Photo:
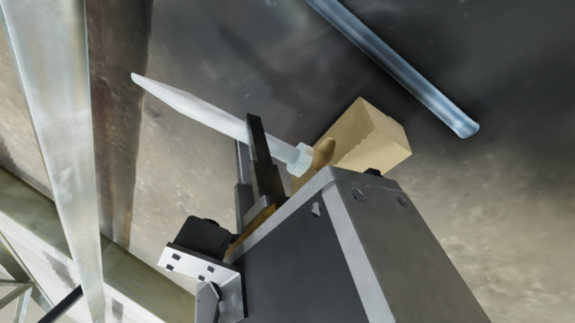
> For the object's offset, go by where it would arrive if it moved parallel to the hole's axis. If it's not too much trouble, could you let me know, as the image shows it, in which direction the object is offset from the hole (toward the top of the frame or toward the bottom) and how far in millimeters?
Toward the bottom of the frame, 15 mm
